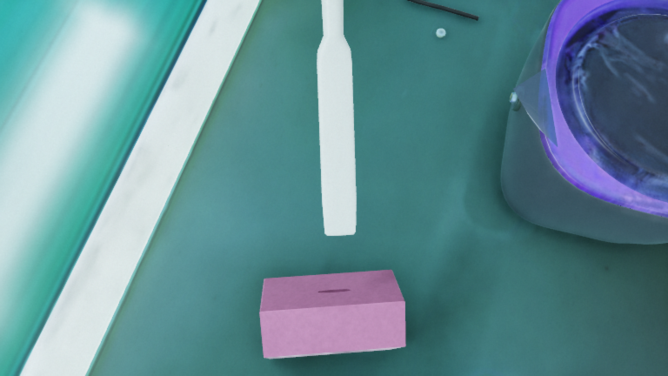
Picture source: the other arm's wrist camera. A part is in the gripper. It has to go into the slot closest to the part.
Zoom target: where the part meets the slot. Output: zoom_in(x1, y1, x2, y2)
zoom_in(190, 80, 420, 310)
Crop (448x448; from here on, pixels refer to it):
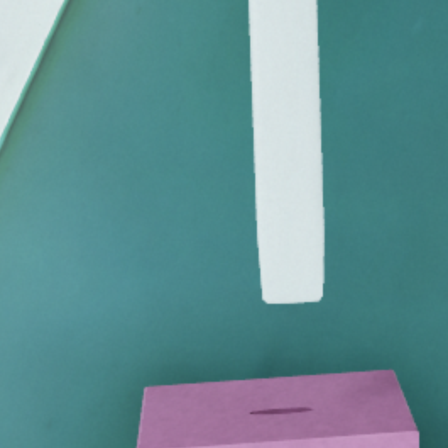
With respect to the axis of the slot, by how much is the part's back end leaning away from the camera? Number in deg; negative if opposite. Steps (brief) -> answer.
If it were straight, the part would be seen about 69° from end-on
It's seen about 67° from end-on
Its back end leans 69 - 67 = 2° nearer to the camera, so its leading end points further from the camera
So: -2
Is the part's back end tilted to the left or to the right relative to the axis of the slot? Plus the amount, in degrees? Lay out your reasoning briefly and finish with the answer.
Leading end at (293, 302)
50 mm back along its center line: (286, 124)
If it were straight, that would be at (285, 123)
The difference has a component of 1.0 px to the right
At about 3.82 px/mm, that's 1.0 / 3.82 = 0.3 mm
Its back end leans asin(0.3 / 50) = 0° that way
So: 0°
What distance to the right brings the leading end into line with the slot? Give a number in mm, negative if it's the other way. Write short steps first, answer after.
Leading end at (293, 302), slot at (281, 411)
Gap along the axis ≈ 35.2 mm
Pushed straight in, it lands at (298, 418)
Its miss has a component of 16.4 px to the right
Scale that way ≈ 3.49 px/mm
Offset = 16.4 / 3.49 = 4.7 mm
So: -4.7
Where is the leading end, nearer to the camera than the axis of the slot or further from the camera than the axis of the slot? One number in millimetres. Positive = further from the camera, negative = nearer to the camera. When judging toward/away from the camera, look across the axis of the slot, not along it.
-5.0
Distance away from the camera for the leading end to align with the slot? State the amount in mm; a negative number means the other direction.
5.0
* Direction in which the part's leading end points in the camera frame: [0.04, 0.95, 0.30]
